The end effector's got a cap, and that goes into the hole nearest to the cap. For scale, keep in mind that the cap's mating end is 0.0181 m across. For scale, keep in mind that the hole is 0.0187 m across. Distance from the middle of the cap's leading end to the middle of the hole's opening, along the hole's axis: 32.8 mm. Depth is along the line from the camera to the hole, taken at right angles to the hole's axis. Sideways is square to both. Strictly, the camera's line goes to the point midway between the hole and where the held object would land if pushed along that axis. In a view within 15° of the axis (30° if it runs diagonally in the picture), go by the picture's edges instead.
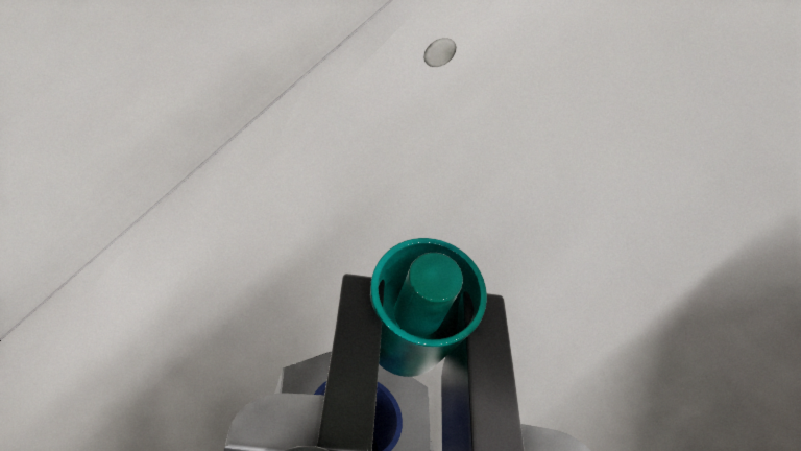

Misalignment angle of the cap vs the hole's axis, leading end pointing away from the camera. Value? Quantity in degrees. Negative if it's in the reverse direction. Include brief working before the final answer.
If it were straight, the cap would be seen about 37° from end-on
It's seen about 22° from end-on
Its rear end leans 37 - 22 = 15° closer to the camera, so its leading end points farther from the camera
Final answer: +15

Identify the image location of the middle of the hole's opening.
[356, 416]

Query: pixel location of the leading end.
[406, 338]

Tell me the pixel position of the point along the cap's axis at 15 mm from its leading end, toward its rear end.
[421, 307]

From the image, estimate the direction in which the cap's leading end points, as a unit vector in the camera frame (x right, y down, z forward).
[-0.16, 0.48, 0.86]

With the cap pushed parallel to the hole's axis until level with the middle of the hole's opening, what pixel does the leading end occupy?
[364, 418]
